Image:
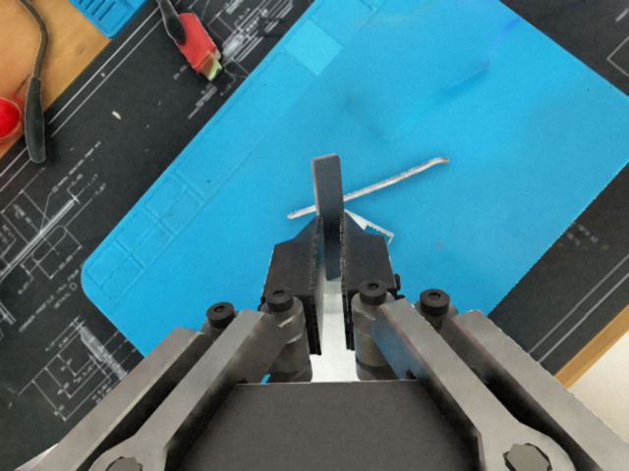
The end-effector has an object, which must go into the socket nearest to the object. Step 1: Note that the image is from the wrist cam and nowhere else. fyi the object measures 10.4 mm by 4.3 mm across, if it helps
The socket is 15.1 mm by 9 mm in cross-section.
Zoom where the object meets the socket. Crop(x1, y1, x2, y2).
crop(260, 170, 410, 320)
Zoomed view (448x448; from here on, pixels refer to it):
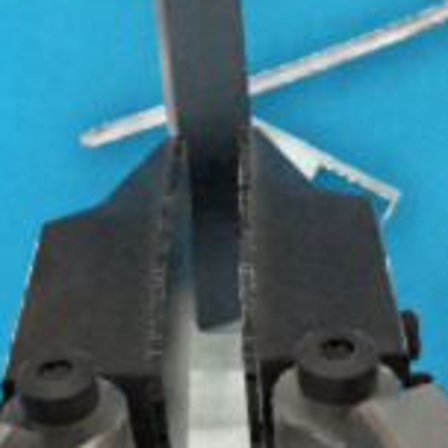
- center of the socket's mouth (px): (210, 351)
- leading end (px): (228, 316)
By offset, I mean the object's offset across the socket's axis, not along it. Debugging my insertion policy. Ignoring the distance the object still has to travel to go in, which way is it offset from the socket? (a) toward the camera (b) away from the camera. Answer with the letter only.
b
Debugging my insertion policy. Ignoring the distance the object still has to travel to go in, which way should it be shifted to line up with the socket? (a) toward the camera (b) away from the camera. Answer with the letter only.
a
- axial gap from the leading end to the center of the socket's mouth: 2.4 mm
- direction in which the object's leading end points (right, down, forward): [0.11, 0.90, 0.43]
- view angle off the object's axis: 59°
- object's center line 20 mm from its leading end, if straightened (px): (223, 182)
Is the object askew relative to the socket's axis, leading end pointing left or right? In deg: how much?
3° right
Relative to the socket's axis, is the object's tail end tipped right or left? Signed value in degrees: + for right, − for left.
-3
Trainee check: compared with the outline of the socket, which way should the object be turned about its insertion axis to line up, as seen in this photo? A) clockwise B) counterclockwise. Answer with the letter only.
A
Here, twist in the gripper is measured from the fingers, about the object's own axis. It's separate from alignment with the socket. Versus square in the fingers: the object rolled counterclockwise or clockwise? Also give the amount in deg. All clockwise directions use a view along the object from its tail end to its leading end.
23° counterclockwise
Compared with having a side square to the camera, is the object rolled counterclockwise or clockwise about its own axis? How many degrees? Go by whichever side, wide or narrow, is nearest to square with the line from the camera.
20° counterclockwise
